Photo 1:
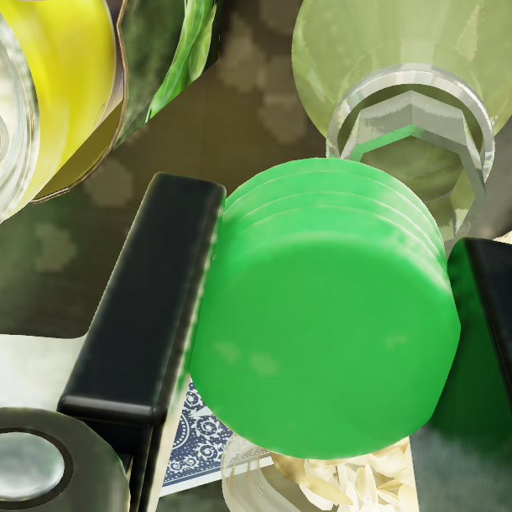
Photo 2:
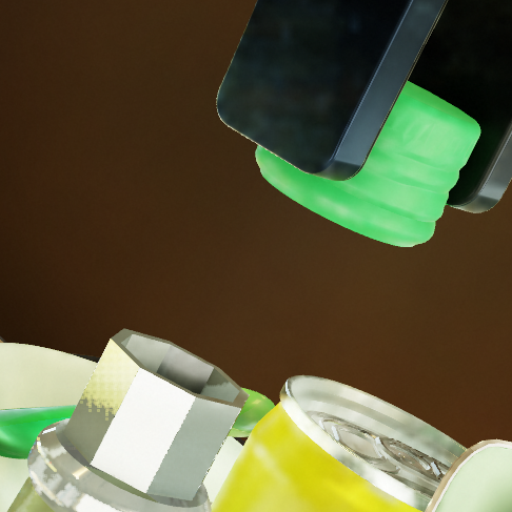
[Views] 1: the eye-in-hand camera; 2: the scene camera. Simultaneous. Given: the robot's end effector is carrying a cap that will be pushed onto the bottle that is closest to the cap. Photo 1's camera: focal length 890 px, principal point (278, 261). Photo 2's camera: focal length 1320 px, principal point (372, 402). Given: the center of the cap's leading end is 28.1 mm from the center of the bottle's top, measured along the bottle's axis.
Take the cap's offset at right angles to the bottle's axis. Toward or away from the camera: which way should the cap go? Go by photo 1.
Away from the camera
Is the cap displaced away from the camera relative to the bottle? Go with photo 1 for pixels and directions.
No
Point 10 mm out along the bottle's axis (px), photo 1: (409, 229)
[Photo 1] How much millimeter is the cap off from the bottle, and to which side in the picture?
9.7 mm to the left
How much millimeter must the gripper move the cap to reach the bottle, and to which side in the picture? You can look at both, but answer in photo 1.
9.7 mm to the right
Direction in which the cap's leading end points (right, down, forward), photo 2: [-0.44, 0.85, 0.29]
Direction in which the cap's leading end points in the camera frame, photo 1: [0.05, -0.49, 0.87]
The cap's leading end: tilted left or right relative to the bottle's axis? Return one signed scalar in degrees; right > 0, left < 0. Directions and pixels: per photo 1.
-5
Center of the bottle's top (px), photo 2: (181, 367)
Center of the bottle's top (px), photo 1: (409, 196)
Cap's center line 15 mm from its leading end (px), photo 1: (322, 340)
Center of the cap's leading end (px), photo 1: (322, 262)
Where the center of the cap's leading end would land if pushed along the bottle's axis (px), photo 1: (340, 162)
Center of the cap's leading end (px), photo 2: (338, 206)
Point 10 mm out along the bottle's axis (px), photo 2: (215, 302)
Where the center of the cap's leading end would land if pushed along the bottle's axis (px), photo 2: (242, 385)
